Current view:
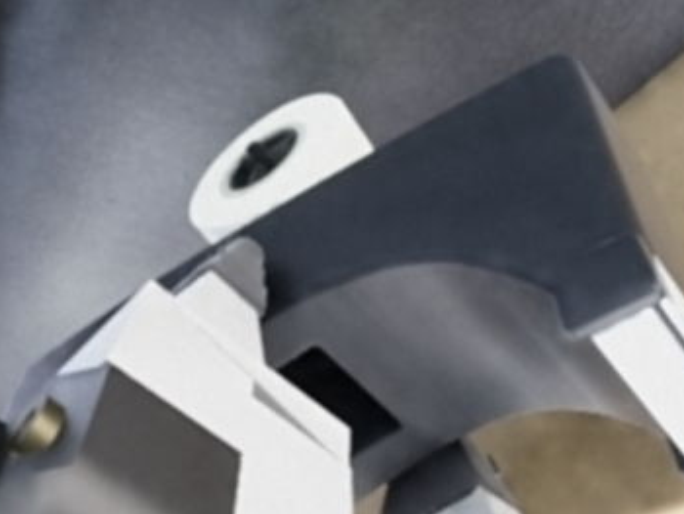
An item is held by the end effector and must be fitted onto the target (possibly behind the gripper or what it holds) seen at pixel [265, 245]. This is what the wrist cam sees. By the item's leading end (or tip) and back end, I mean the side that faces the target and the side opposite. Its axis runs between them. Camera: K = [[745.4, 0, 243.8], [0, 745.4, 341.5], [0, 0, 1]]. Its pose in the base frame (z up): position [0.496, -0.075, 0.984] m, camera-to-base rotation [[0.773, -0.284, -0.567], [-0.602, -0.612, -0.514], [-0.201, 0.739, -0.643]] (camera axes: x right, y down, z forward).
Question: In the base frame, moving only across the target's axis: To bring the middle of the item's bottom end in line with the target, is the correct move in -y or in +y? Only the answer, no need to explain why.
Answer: +y
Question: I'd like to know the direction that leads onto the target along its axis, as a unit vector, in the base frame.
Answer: [0.00, 0.00, -1.00]
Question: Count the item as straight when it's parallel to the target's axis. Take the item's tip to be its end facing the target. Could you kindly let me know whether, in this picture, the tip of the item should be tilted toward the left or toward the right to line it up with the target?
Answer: The tip should be tilted toward the right.
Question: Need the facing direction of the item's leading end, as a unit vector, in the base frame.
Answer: [-0.12, -0.05, -0.99]
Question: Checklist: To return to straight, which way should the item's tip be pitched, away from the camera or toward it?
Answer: The tip should be pitched 7° toward the camera.
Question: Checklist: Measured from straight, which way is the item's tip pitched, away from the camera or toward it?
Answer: The tip is pitched 7° away from the camera.
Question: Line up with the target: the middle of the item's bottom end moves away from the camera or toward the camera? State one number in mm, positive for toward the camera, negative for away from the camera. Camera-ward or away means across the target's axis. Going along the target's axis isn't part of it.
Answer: -2.2
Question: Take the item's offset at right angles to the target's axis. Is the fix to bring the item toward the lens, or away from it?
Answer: Away from the lens, 2.2 mm.
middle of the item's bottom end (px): (288, 311)
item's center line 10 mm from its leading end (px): (283, 340)
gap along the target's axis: 22.2 mm
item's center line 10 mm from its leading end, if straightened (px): (280, 343)
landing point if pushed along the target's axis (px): (302, 248)
